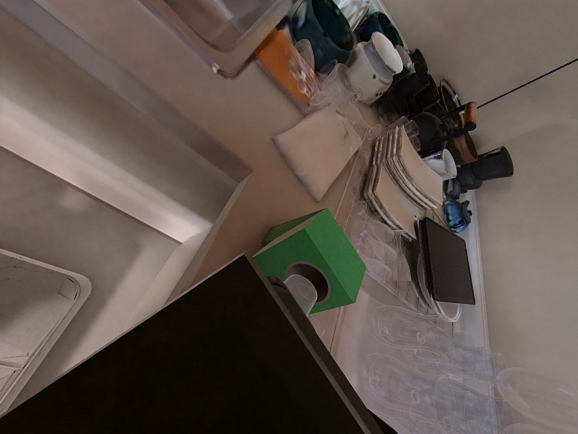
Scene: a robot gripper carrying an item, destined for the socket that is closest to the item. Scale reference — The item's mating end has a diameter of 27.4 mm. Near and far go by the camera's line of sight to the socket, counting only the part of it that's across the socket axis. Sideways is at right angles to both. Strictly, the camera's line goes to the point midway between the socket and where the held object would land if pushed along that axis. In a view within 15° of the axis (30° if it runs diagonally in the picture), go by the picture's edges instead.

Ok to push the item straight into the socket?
No. Tilt the item's back end 3° right and 9° closer to the camera, pivoting on its leading end. Shift the item 3.8 mm closer to the camera. Then slide it straight in.
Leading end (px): [302, 288]
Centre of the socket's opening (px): [306, 283]
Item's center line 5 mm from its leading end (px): [298, 292]
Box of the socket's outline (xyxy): [287, 263, 328, 302]
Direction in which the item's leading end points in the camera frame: [0.56, -0.40, 0.72]
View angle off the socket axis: 43°
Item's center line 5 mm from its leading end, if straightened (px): [299, 292]
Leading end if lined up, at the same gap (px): [305, 285]
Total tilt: 9°
